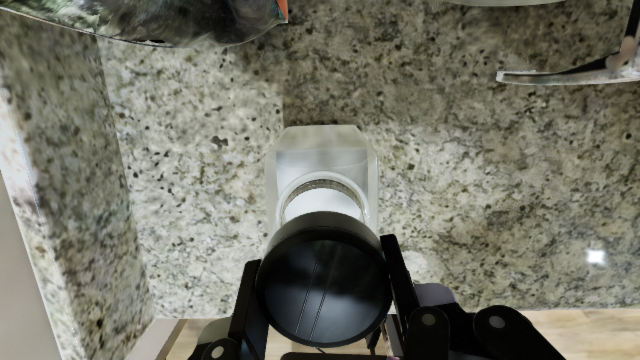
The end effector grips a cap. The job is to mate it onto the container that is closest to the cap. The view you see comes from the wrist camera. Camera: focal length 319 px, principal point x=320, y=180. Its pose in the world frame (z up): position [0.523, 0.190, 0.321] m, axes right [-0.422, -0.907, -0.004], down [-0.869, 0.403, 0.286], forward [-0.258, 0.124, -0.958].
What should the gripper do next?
Move the cap 3.5 mm to the near side. Then push it straight on.
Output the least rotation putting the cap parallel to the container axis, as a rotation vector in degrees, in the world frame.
[1, 0, 0]
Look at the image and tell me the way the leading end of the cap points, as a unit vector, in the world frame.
[-0.01, -0.02, -1.00]
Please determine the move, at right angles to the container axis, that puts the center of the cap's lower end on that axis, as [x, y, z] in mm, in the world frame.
[3.5, -0.8, 0.0]
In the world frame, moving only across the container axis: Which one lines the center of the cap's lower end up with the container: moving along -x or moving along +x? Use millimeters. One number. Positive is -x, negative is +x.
-3.5
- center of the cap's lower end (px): x=324, y=266
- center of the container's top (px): x=322, y=228
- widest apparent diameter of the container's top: 90 px
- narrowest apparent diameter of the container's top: 82 px
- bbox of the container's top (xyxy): [277, 185, 367, 267]
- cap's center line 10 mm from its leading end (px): x=324, y=279
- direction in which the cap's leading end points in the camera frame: [0.02, -0.29, 0.96]
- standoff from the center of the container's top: 32.6 mm
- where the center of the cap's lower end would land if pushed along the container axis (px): x=324, y=234
